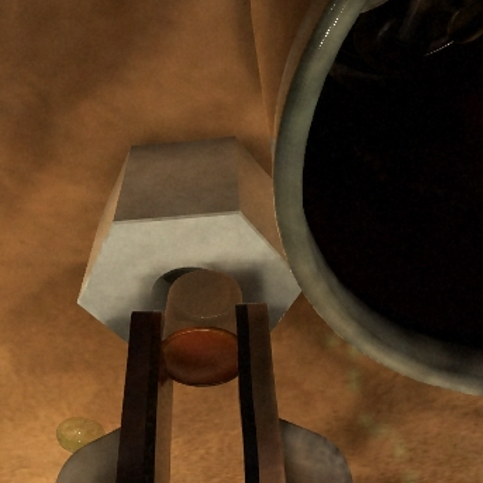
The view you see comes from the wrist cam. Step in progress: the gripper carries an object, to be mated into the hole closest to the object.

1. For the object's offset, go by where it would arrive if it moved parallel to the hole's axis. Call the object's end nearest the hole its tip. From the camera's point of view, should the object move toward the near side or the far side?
Toward the far side.
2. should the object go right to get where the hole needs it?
no
